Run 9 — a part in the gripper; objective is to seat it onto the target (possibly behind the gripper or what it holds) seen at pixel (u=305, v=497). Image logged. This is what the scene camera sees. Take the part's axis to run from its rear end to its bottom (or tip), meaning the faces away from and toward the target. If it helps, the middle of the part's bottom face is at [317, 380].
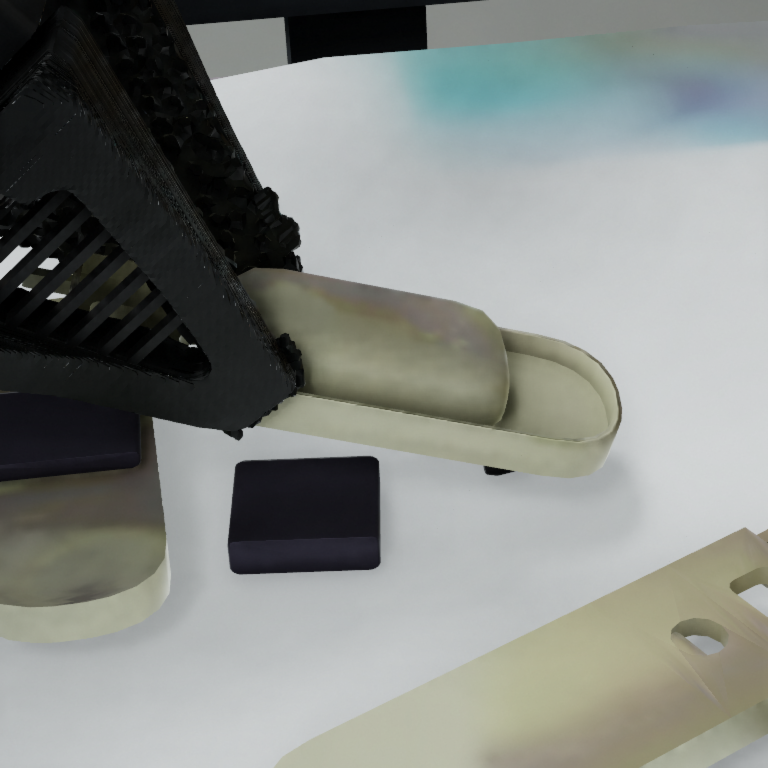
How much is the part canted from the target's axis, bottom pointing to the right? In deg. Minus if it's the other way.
-15.6
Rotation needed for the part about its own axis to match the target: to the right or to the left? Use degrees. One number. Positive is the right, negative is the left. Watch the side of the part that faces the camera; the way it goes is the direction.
-1.3
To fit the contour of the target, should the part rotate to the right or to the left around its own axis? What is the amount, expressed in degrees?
left, 1.3°
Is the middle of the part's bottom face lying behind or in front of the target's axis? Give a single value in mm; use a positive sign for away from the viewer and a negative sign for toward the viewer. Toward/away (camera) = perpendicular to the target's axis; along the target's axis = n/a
7.1
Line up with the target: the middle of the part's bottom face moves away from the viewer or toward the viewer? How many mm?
toward, 7.1 mm
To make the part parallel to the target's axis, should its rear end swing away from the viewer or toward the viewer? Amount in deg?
away, 3.2°
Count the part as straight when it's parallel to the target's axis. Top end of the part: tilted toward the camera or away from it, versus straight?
Toward
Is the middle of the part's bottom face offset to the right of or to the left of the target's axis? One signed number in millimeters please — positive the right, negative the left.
3.7
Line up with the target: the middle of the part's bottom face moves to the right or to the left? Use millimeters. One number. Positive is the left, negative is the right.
3.7
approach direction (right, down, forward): [0.04, 0.84, 0.54]
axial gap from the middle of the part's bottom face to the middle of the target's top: 20.2 mm
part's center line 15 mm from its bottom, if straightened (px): [311, 307]
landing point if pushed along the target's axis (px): [324, 473]
